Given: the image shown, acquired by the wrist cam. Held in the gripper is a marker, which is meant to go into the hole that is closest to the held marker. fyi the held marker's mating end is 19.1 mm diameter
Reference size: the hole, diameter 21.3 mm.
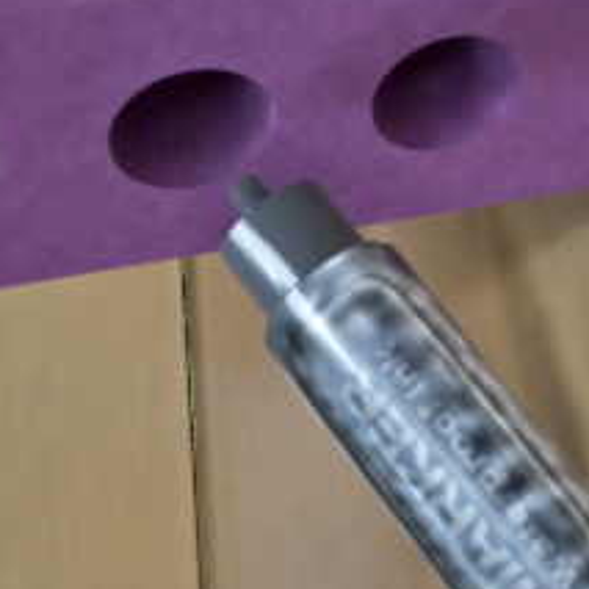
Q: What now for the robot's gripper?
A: Swing the marker's back end 20° left and 16° towards the camera, pivoting on its leading end. Shift the marker 3 mm left. Then push it straight in.

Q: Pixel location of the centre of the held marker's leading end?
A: (236, 178)

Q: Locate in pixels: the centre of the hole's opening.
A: (193, 131)

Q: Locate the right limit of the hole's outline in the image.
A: (275, 108)

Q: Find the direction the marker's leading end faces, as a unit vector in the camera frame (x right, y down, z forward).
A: [-0.63, -0.69, 0.36]

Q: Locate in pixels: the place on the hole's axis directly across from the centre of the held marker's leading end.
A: (209, 189)

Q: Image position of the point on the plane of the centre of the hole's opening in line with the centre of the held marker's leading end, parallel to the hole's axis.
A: (219, 120)
